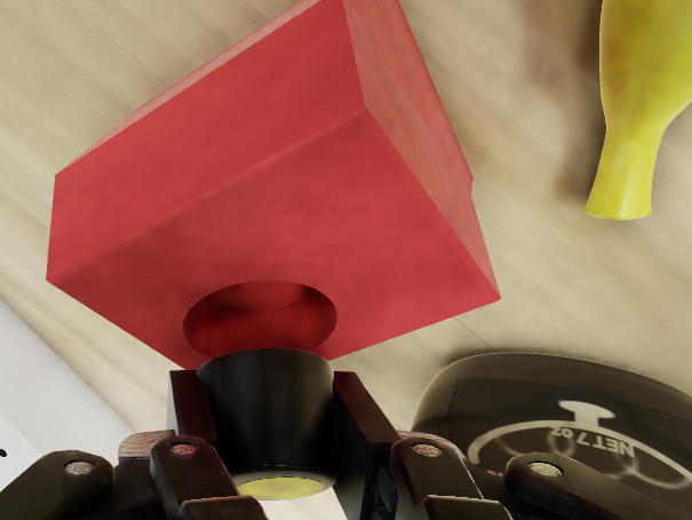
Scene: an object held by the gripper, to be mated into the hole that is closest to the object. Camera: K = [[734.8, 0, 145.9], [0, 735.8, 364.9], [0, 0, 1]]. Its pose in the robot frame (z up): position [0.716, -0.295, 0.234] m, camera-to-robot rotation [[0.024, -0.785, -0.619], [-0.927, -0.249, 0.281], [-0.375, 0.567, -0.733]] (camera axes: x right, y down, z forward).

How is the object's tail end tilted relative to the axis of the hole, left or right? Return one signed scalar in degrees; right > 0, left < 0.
-1

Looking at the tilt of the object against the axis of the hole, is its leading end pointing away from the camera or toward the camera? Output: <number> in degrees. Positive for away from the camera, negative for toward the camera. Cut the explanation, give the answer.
-6

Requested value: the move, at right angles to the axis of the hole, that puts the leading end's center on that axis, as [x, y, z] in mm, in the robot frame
[8.0, 0.2, 3.5]

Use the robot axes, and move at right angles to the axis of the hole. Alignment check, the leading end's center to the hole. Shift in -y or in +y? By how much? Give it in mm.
+y, 0.2 mm

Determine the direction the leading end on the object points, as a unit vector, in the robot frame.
[0.47, 0.35, -0.81]

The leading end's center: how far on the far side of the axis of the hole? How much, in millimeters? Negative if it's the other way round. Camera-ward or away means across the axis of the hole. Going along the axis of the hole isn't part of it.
8.8

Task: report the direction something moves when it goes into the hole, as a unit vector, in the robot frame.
[0.37, 0.35, -0.86]

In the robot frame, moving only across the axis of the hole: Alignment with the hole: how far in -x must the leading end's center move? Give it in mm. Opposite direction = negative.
-8.0
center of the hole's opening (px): (259, 326)
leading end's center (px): (262, 376)
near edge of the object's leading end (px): (259, 347)
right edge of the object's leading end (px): (332, 370)
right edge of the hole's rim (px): (337, 318)
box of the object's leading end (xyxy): [193, 346, 332, 400]
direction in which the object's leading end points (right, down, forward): [-0.01, -0.91, 0.40]
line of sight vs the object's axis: 67°
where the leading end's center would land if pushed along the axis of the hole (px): (259, 346)
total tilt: 6°
